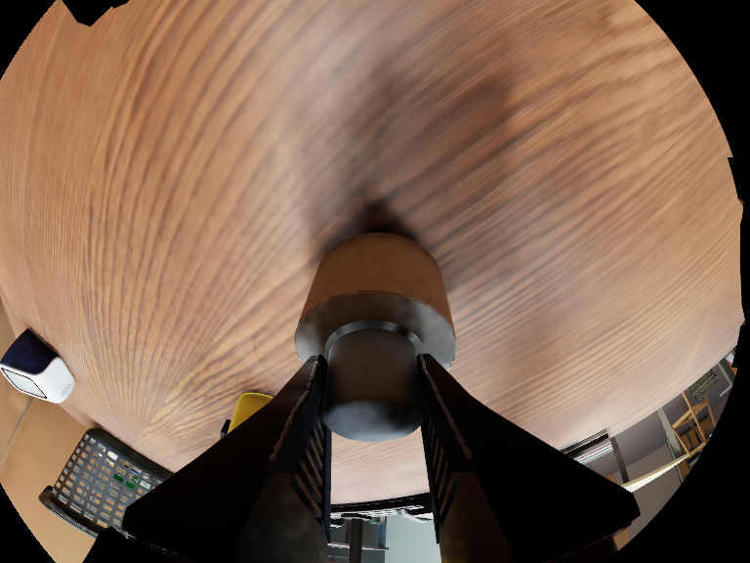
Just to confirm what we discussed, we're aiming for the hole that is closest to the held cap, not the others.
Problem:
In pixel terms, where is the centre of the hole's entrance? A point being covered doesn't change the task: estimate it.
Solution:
(374, 356)
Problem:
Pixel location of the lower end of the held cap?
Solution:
(373, 359)
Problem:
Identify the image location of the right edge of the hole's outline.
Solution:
(424, 358)
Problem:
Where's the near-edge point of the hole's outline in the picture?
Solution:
(377, 320)
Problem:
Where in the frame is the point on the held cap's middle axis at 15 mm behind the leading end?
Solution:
(373, 394)
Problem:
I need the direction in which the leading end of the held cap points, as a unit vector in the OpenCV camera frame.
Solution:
[0.00, -0.58, 0.81]
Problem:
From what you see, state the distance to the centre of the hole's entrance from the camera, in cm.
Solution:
10.9 cm
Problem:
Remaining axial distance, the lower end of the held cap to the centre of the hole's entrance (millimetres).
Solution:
1.9 mm
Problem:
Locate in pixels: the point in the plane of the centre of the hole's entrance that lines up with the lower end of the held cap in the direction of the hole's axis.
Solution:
(373, 355)
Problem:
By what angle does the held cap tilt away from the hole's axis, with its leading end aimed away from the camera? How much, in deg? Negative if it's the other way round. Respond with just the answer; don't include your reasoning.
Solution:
1
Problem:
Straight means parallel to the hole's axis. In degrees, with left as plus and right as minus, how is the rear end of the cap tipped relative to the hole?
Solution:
-3°
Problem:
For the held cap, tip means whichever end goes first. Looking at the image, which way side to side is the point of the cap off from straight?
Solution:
Left
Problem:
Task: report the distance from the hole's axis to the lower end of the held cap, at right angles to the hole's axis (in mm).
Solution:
0.5
